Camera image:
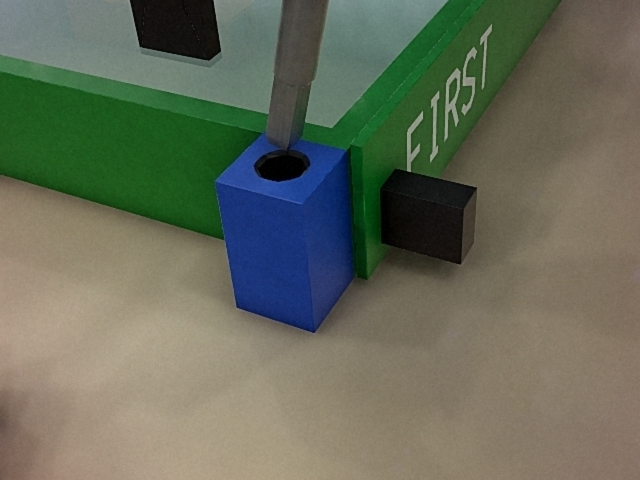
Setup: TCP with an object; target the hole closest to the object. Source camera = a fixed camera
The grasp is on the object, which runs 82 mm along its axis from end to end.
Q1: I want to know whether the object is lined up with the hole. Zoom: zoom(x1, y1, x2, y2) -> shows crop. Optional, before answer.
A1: zoom(190, 70, 380, 260)
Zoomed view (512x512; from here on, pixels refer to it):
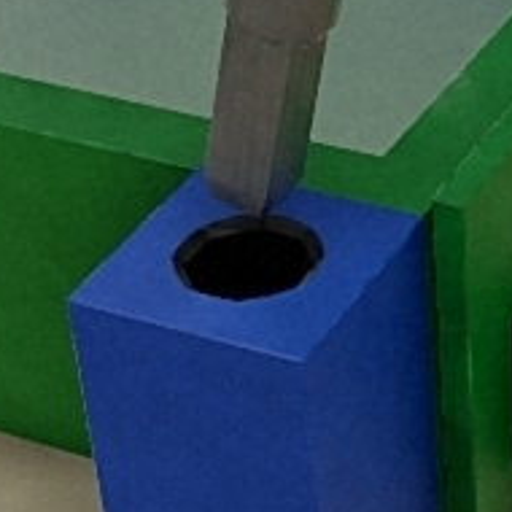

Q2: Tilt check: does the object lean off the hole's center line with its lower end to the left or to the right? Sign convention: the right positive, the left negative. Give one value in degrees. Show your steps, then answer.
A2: Lower end at (249, 198)
20 mm back along its center line: (277, 27)
If it were straight, that would be at (231, 30)
The difference has a component of 46.1 px to the right
At about 9.95 px/mm, that's 46.1 / 9.95 = 4.6 mm
Its tail end leans asin(4.6 / 20) = 13° that way, so its lower end points to the left
Answer: -13

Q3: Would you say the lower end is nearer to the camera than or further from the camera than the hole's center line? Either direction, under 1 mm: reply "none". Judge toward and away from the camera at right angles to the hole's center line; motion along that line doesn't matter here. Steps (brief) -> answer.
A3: Lower end at (249, 198), hole at (248, 256)
Gap along the axis ≈ 3.9 mm
Pushed straight in, it lands at (252, 229)
Its miss has a component of 26.0 px further from the camera
Scale that way ≈ 5.24 px/mm
Offset = 26.0 / 5.24 = 5.0 mm
Answer: further

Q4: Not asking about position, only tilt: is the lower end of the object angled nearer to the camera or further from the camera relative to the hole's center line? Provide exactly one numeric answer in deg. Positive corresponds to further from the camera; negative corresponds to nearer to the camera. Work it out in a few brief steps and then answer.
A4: If it were straight, the object would be seen about 58° from end-on
It's seen about 60° from end-on
Its tail end leans 60 - 58 = 2° further from the camera, so its lower end points nearer to the camera
Answer: -2

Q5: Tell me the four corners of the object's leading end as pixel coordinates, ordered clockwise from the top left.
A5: (204, 199), (237, 174), (294, 198), (261, 223)

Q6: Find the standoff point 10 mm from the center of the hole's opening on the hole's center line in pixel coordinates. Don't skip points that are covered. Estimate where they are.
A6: (239, 175)

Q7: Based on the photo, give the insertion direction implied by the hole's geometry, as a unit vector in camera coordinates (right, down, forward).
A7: [0.06, 0.77, 0.63]

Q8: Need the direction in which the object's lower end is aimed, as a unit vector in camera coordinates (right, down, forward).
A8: [-0.16, 0.80, 0.58]
